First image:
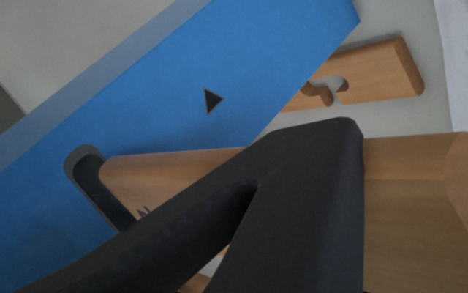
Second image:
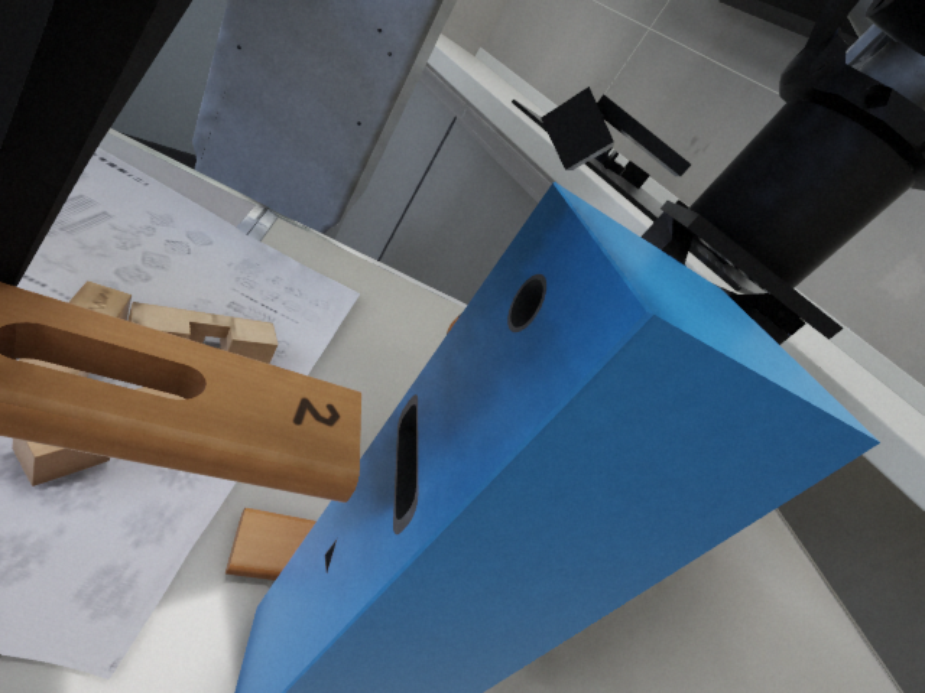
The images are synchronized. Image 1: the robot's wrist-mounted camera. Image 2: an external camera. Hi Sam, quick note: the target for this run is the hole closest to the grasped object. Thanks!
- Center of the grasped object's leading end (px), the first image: [139, 199]
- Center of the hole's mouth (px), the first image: [112, 197]
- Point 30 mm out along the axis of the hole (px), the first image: [167, 209]
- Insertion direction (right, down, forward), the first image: [-0.63, -0.01, 0.78]
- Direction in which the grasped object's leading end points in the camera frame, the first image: [-0.60, 0.04, 0.80]
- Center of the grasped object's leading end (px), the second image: [352, 442]
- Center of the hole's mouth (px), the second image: [406, 456]
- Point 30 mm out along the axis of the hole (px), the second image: [270, 414]
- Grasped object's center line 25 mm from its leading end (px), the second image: [231, 411]
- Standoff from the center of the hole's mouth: 12 mm
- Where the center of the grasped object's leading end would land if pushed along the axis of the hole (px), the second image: [402, 457]
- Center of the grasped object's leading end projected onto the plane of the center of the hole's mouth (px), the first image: [119, 195]

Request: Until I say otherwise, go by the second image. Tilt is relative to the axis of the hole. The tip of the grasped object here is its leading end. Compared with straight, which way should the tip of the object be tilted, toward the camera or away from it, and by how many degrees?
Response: Toward the camera, 2.5°

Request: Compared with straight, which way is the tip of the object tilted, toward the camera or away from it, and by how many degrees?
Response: Away from the camera, 2.5°

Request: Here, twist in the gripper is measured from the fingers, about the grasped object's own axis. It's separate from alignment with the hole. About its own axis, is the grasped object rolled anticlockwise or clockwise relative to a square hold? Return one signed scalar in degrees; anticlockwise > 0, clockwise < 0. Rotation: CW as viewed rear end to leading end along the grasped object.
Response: 1.4

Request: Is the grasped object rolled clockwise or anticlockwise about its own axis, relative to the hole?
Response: Anticlockwise

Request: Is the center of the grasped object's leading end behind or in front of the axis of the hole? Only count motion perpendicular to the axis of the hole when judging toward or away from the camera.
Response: Behind

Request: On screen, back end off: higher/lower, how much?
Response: Lower, 2.9°

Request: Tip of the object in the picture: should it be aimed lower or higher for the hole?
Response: lower

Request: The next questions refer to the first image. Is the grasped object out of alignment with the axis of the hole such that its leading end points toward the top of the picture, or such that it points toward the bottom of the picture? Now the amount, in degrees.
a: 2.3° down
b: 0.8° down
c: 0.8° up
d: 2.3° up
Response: a

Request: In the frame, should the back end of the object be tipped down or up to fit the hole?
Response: down
